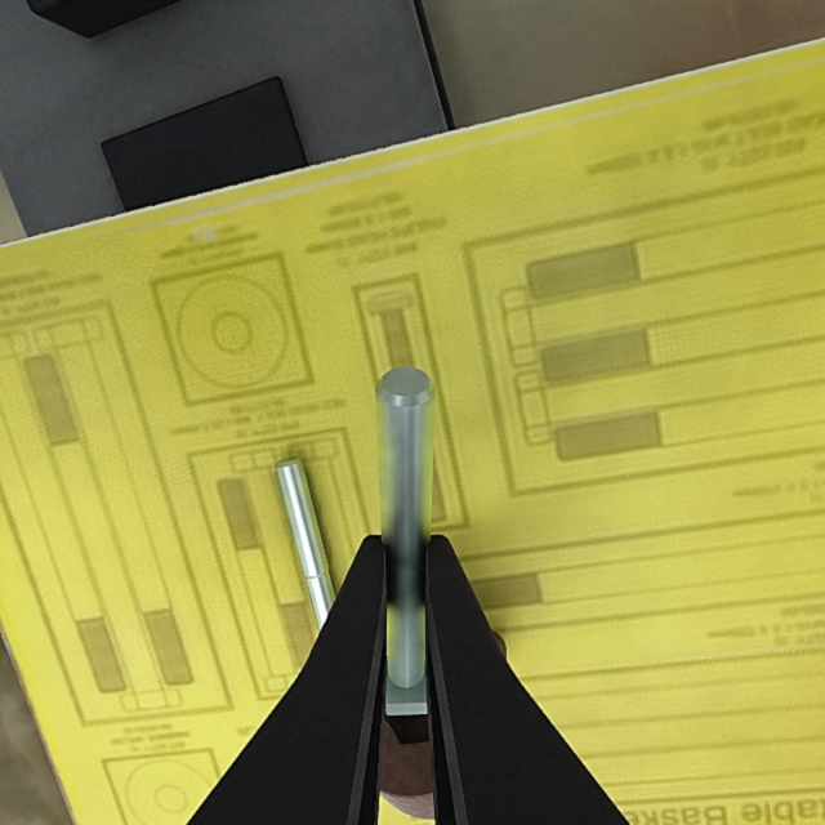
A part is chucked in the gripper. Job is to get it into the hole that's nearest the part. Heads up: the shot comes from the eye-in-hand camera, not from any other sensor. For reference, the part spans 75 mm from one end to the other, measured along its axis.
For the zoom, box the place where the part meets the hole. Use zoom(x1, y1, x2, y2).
zoom(230, 505, 550, 825)
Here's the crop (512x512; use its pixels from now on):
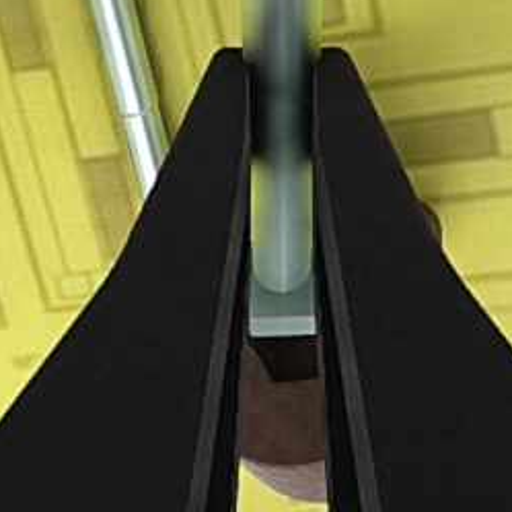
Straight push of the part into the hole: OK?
No. Tilt the part's rear end 14.0° to the left and 7.7° toward the bottom of the picture, pivoting on its leading end. Move the part 4 mm to the left and 3 mm toward the top of the picture. Then push it straight in.
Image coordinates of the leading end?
[281, 286]
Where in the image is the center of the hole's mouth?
[295, 326]
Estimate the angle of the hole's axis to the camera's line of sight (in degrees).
22.8°
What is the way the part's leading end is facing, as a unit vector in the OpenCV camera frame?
[0.00, 0.76, 0.65]
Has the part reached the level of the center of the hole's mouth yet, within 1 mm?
No
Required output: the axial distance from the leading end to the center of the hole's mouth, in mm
22 mm
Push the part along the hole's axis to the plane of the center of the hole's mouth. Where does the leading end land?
[321, 345]
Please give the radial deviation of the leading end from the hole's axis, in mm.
5 mm
